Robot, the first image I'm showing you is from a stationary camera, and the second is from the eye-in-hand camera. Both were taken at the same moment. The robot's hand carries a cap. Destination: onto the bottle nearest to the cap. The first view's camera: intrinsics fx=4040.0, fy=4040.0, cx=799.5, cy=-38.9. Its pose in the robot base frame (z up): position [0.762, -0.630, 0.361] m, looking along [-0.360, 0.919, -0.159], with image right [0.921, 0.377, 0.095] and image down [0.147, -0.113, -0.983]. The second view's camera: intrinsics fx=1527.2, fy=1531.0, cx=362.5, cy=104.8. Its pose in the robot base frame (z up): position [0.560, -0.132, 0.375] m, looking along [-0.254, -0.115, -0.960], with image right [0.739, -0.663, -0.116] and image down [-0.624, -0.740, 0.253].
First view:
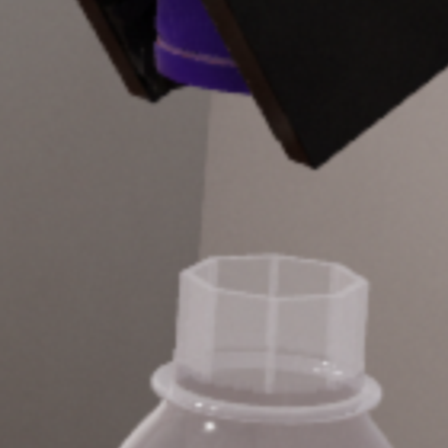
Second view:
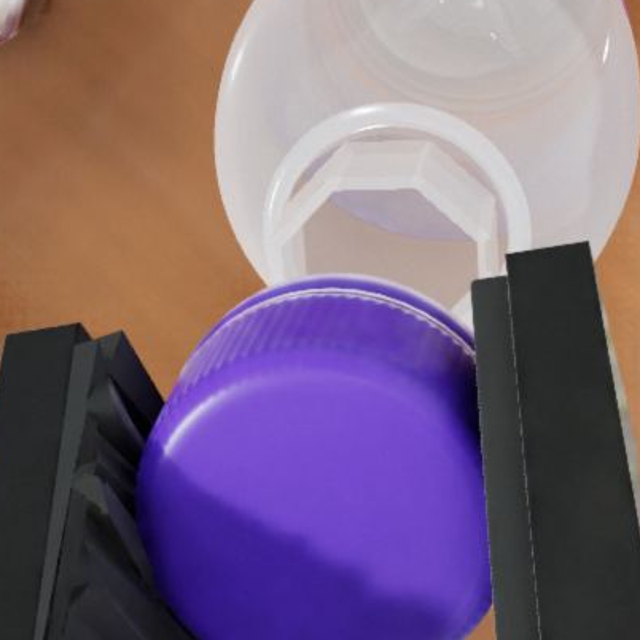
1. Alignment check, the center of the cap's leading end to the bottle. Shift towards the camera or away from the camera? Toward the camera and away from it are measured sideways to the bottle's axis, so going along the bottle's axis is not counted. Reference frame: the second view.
towards
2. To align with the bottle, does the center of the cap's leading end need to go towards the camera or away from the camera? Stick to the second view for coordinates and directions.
towards
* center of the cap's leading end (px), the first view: (268, 73)
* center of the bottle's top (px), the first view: (274, 276)
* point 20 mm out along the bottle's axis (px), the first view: (285, 129)
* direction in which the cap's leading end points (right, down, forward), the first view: [-0.08, 0.98, 0.17]
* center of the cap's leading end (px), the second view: (345, 431)
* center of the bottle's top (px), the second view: (380, 283)
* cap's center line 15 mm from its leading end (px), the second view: (321, 522)
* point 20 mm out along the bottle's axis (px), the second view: (357, 364)
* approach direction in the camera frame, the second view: [0.12, -0.25, 0.96]
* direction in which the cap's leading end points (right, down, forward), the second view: [0.12, -0.27, 0.96]
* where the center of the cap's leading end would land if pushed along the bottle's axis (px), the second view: (379, 309)
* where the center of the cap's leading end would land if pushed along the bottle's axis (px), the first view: (253, 276)
